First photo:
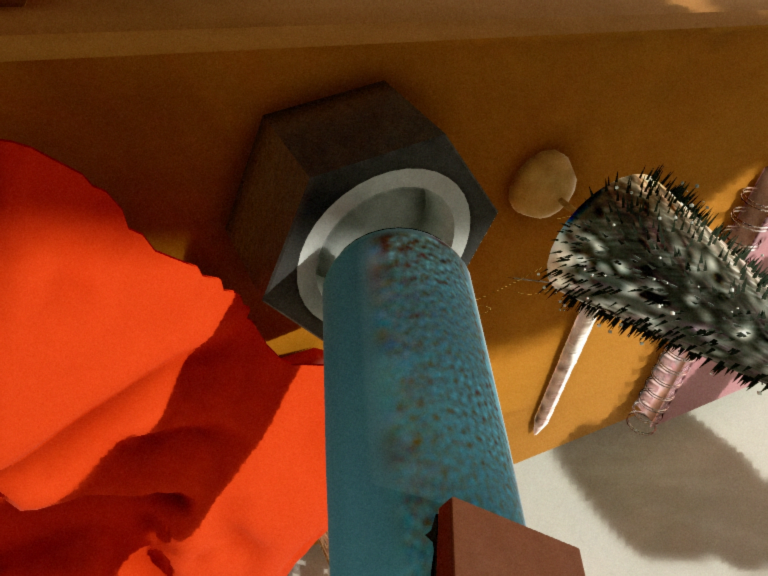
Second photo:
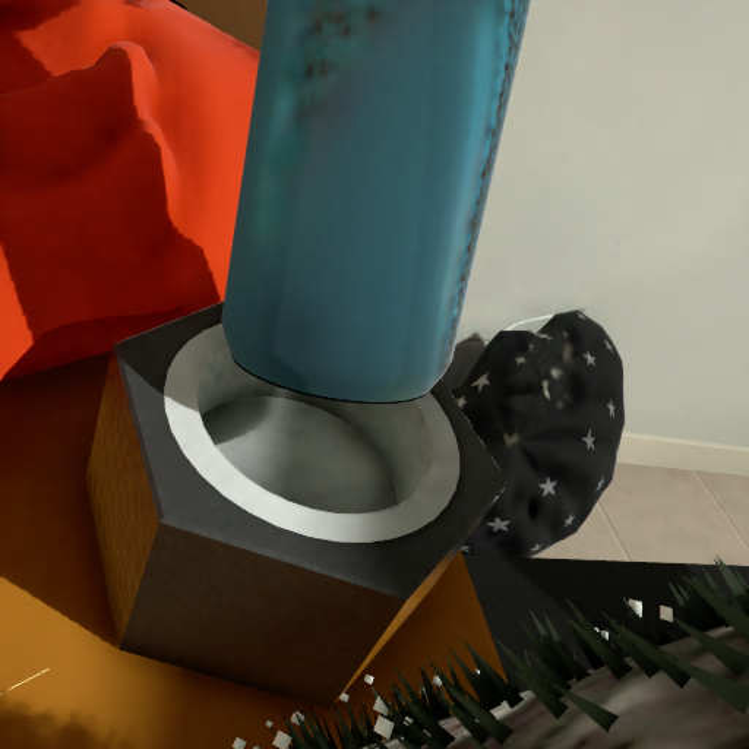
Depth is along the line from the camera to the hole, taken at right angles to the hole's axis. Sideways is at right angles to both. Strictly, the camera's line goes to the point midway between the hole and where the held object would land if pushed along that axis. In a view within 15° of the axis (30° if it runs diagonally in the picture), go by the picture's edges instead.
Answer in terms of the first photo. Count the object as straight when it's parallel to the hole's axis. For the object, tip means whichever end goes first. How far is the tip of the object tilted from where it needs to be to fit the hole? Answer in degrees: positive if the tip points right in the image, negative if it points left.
+20°
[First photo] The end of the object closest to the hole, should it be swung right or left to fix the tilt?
It should be swung left.
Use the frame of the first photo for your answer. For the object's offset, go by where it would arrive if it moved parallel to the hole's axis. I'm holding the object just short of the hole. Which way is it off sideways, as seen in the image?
Left.
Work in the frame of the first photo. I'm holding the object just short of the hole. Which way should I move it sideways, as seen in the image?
Right.
